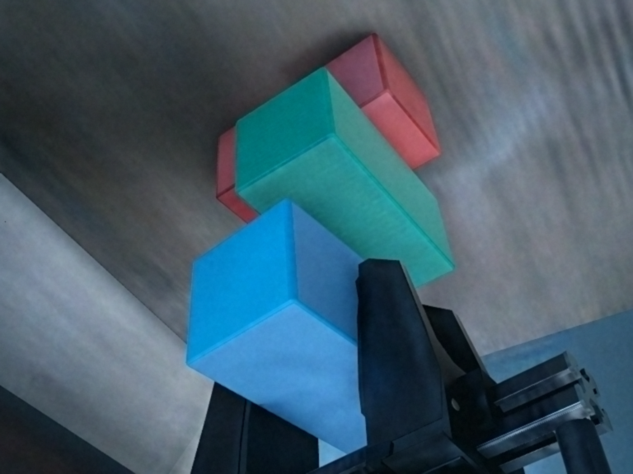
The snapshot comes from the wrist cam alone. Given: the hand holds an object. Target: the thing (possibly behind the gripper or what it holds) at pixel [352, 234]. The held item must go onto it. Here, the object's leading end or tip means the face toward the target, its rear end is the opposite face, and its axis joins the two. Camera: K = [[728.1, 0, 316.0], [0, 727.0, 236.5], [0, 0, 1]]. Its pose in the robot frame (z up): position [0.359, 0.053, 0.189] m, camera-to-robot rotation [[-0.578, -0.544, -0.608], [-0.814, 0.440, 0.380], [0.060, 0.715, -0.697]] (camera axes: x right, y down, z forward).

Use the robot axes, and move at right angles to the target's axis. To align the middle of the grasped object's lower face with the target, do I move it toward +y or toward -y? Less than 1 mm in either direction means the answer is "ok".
-y
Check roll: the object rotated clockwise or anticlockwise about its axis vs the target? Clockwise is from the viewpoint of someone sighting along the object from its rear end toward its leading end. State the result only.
anticlockwise
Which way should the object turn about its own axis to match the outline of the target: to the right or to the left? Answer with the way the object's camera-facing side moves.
right
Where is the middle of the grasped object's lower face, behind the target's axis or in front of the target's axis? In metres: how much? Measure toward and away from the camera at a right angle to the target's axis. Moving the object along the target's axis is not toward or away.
in front, 0.0029 m
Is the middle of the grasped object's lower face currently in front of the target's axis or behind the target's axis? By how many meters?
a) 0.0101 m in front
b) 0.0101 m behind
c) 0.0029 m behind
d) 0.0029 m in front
d
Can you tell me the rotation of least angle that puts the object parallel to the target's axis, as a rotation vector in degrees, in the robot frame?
[0, -1, 0]
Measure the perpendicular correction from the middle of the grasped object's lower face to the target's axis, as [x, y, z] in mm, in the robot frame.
[-6.4, -5.3, 0.0]
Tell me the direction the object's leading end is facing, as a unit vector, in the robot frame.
[-0.01, 0.01, -1.00]
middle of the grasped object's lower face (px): (328, 295)
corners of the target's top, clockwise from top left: (231, 192), (333, 130), (458, 270), (367, 314)
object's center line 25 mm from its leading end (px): (336, 385)
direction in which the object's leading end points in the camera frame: [-0.06, -0.71, 0.71]
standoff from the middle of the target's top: 0.0217 m
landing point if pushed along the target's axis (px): (321, 229)
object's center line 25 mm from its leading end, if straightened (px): (336, 386)
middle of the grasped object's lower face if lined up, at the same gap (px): (361, 299)
